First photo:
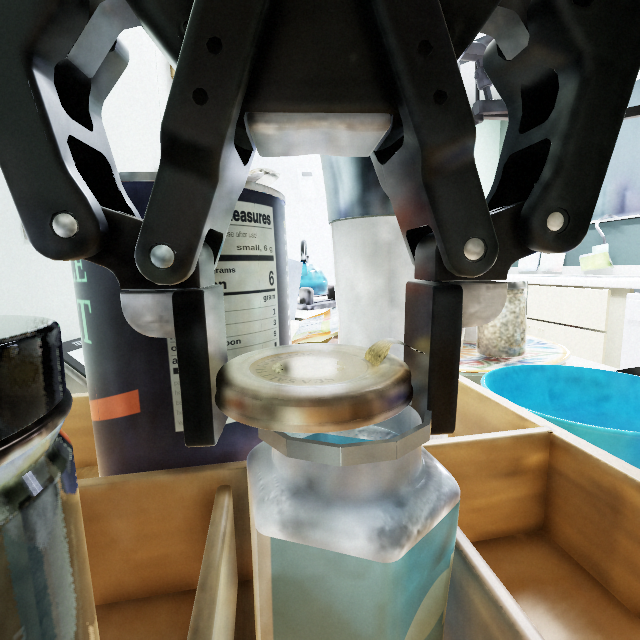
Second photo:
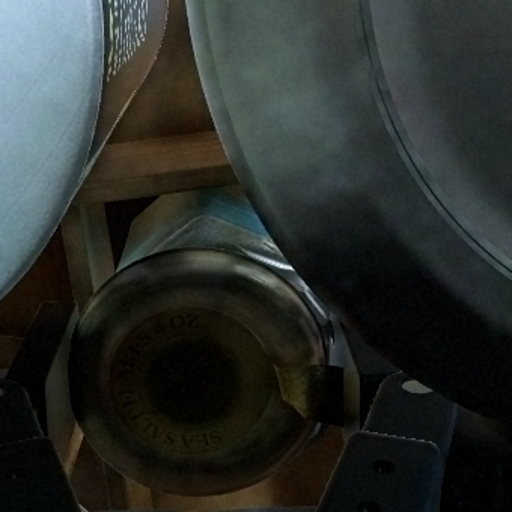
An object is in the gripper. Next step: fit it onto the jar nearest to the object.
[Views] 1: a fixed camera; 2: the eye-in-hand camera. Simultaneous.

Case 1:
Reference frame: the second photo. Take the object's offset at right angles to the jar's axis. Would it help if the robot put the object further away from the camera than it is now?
Yes
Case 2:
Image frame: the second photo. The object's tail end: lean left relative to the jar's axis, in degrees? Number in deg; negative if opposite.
0
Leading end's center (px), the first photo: (314, 388)
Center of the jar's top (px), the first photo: (343, 403)
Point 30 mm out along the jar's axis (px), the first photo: (341, 285)
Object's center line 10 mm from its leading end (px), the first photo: (313, 351)
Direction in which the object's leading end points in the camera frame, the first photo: [0.02, 0.99, 0.16]
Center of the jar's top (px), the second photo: (234, 377)
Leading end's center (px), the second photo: (197, 368)
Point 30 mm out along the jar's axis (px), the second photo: (238, 458)
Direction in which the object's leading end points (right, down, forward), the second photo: [-0.01, -0.25, 0.97]
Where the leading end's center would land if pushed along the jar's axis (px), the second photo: (198, 361)
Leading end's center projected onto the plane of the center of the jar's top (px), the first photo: (314, 399)
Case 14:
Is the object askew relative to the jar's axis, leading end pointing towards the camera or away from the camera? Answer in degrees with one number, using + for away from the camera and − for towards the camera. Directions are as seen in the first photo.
0
